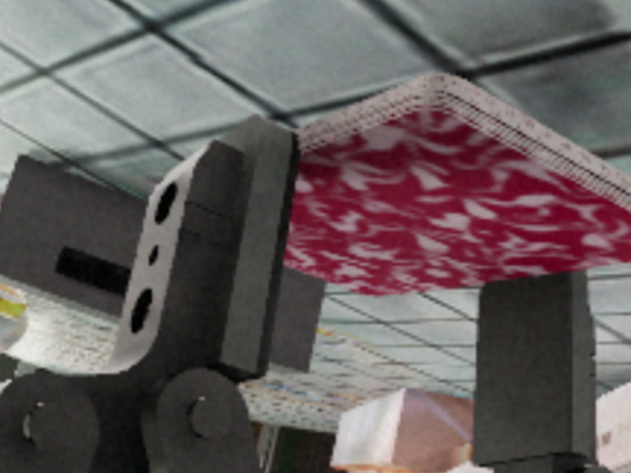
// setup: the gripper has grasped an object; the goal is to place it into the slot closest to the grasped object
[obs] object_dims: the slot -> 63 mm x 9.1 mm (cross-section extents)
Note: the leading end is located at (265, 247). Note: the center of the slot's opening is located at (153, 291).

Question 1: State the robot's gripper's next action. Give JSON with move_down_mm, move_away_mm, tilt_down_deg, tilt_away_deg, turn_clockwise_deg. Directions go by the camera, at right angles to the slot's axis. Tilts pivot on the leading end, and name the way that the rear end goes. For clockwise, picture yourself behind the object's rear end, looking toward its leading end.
{"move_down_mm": -2.8, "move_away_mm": -2.2, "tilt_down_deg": -8, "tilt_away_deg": -6, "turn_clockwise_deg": 0}
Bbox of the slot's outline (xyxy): [54, 244, 249, 334]
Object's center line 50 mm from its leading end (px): (413, 216)
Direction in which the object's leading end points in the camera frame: [-0.60, 0.30, 0.74]

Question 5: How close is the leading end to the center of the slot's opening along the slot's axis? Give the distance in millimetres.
Unclear from this far: probably 74 to 102 mm. A closer look would help.
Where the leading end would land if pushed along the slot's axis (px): (164, 296)
